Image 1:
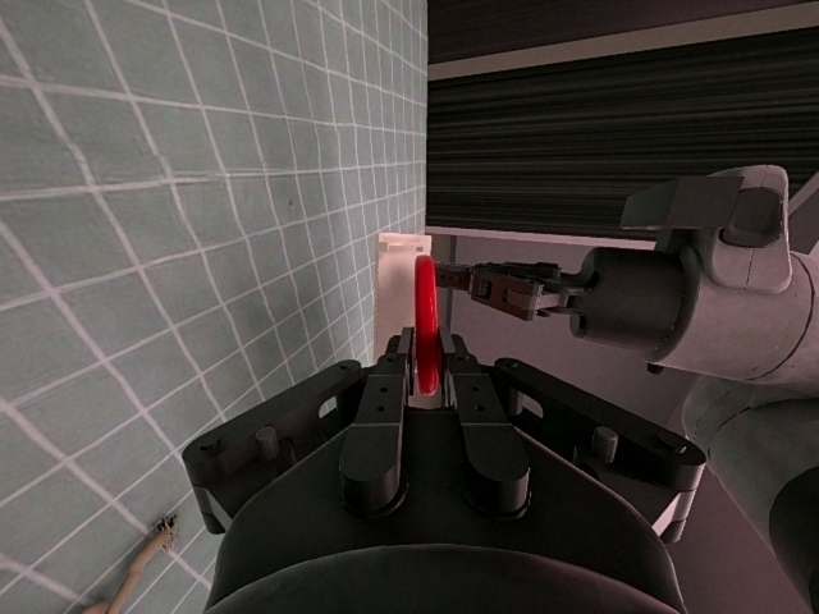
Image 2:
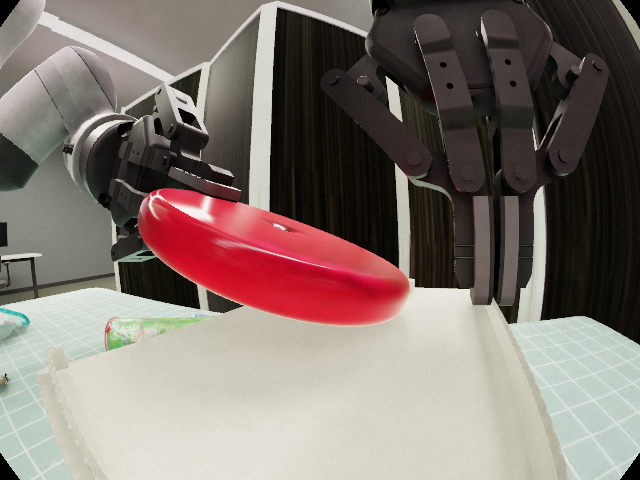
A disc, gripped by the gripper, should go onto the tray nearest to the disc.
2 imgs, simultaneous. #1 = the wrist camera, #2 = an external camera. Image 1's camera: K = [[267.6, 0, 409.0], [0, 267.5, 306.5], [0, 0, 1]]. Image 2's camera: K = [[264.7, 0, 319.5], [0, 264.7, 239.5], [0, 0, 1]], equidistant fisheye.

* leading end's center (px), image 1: [416, 324]
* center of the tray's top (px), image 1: [406, 319]
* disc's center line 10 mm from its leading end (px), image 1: [430, 324]
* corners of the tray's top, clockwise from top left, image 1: [379, 233], [432, 232], [420, 367], [374, 426]
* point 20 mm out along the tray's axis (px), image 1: [427, 324]
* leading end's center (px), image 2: [272, 258]
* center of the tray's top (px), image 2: [339, 336]
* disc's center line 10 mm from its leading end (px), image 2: [281, 232]
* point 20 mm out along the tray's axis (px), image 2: [338, 270]
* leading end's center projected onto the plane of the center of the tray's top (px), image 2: [275, 314]
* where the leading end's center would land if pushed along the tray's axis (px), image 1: [390, 318]
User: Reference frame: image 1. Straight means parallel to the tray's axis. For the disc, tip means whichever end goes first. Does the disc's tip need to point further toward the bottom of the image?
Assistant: No
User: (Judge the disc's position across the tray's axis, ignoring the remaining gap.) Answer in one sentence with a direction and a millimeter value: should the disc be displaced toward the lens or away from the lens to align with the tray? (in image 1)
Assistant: It should be displaced 31.9 mm away from the lens.
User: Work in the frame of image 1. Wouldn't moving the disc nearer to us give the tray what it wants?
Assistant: No
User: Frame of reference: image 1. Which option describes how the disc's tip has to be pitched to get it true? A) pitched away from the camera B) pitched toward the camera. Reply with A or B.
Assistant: A
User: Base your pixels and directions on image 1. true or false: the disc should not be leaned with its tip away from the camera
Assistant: false
